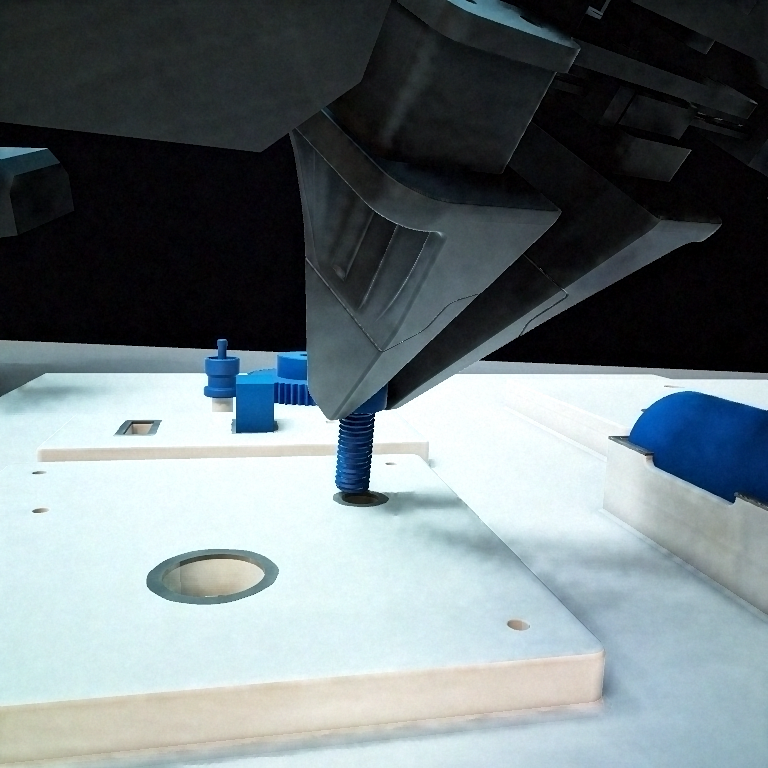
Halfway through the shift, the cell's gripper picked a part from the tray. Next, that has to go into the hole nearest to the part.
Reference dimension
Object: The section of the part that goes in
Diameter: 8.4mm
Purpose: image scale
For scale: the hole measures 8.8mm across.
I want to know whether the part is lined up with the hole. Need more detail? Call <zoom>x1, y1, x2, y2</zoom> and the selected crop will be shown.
<zoom>250, 380, 400, 530</zoom>
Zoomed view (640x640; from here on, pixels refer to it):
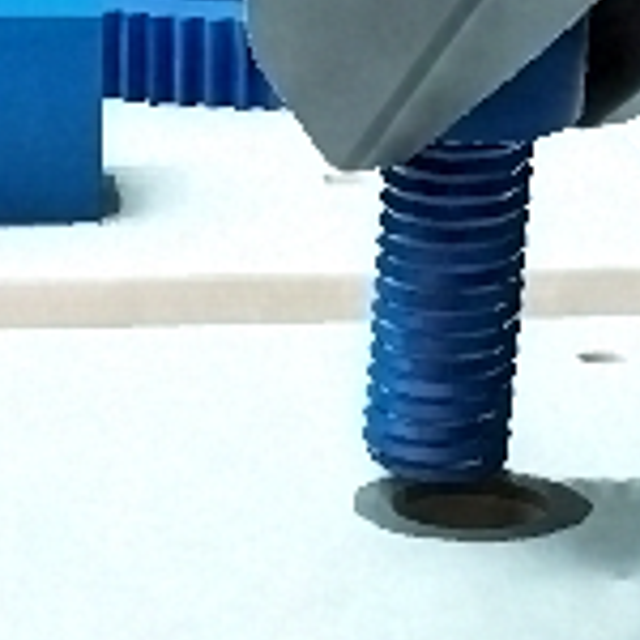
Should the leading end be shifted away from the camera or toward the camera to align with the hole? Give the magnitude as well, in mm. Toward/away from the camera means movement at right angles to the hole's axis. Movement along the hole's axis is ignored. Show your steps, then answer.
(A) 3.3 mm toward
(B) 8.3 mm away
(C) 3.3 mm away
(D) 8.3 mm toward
Leading end at [435, 452], hole at [470, 503]
Gap along the axis ≈ 1.8 mm
Pushed straight in, it lands at [434, 484]
Its miss has a component of 19.1 px away from the camera
Scale that way ≈ 5.72 px/mm
Offset = 19.1 / 5.72 = 3.3 mm
So: A
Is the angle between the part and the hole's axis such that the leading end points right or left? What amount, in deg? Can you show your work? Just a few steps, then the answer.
Leading end at [435, 452]
10 mm back along its center line: [445, 284]
If it were straight, that would be at [439, 277]
The difference has a component of 6.4 px right
At about 18.22 px/mm, that's 6.4 / 18.22 = 0.4 mm
Its tail end leans asin(0.4 / 10) = 2° that way, so its leading end points left
So: left, 2°
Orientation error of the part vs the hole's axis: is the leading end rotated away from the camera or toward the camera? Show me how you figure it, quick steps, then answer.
Leading end at [435, 452]
10 mm back along its center line: [445, 284]
If it were straight, that would be at [439, 277]
The difference has a component of 5.5 px toward the camera
At about 4.44 px/mm, that's 5.5 / 4.44 = 1.2 mm
Its tail end leans asin(1.2 / 10) = 7° that way, so its leading end points away from the camera
So: away
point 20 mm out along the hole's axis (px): [480, 145]
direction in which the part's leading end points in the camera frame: [-0.07, 0.96, 0.27]
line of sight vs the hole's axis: 72°
